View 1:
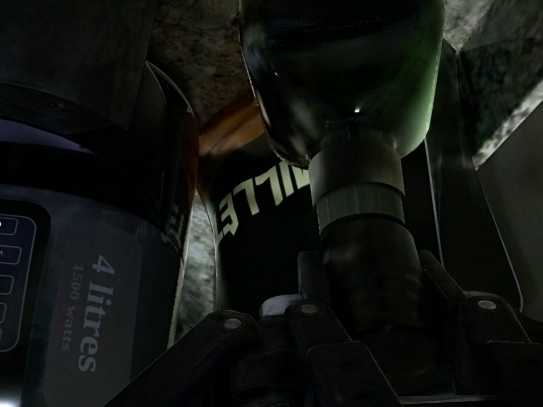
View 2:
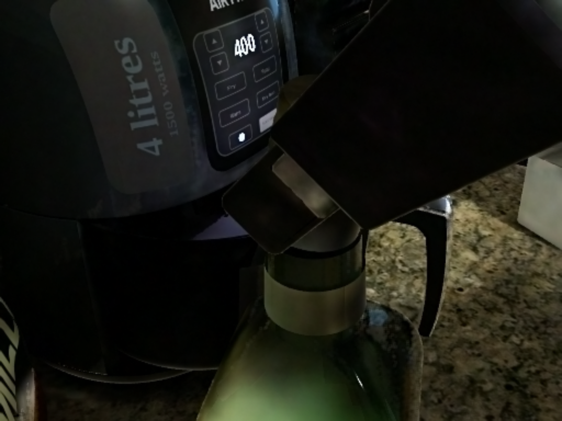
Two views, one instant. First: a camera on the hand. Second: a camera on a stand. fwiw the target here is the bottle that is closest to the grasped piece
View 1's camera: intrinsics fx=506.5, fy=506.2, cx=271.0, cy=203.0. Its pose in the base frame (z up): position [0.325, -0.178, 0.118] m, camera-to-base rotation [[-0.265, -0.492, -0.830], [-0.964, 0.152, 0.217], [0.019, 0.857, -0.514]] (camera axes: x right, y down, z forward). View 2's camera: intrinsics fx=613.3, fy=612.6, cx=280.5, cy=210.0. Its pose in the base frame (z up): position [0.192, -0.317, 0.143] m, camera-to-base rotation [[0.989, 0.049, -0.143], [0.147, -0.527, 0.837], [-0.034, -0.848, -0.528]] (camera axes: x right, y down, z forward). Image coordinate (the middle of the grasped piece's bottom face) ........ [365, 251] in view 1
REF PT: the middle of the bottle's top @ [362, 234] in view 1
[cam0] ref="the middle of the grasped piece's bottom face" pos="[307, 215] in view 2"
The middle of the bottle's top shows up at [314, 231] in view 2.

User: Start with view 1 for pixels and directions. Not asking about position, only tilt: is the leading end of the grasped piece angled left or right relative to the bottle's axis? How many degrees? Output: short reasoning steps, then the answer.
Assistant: Leading end at [365, 251]
30 mm back along its center line: [381, 334]
If it were straight, that would be at [377, 345]
The difference has a component of 5.0 px right
At about 3.57 px/mm, that's 5.0 / 3.57 = 1.4 mm
Its back end leans asin(1.4 / 30) = 3° that way, so its leading end points left
Answer: 3° left
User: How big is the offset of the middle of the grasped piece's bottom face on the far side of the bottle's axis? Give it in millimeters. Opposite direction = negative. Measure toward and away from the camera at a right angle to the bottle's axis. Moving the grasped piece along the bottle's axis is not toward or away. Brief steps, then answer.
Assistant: View 1: leading end at [365, 251], bottle at [362, 234]
View 2: leading end at [307, 215], bottle at [314, 231]
Let g be the gap along the axis, d the offset away from view 1's camera, and s the offset to the right in view 1
s ≈ 0.3 mm
In view 1 it looks 5.6 mm out along the axis: 0.89 g + 0.45 d = 5.6
In view 2 it looks -1.9 mm across the axis (right is positive): -0.99 d - 0.16 s = -1.9
Solving: g = 5.3 mm, d = 1.9 mm
Answer: 1.9
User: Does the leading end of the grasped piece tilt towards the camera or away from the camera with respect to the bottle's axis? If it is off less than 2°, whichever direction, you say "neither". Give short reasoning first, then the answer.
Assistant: If it were straight, the grasped piece would be seen about 65° from end-on
It's seen about 51° from end-on
Its back end leans 65 - 51 = 14° towards the camera, so its leading end points away from the camera
Answer: Away
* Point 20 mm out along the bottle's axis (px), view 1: [369, 292]
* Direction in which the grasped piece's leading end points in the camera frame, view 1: [-0.01, -0.71, 0.71]
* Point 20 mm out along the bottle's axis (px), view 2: [313, 170]
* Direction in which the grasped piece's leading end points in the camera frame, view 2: [-0.19, 0.78, 0.60]
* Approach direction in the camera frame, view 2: [0.03, 0.85, 0.53]
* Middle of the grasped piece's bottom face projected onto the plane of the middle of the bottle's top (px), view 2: [307, 231]
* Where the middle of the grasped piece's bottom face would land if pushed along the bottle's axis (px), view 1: [363, 236]
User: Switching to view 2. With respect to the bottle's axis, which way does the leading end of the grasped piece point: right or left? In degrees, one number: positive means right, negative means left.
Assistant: -13
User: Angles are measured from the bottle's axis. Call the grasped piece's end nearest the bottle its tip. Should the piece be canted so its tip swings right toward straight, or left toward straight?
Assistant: Right
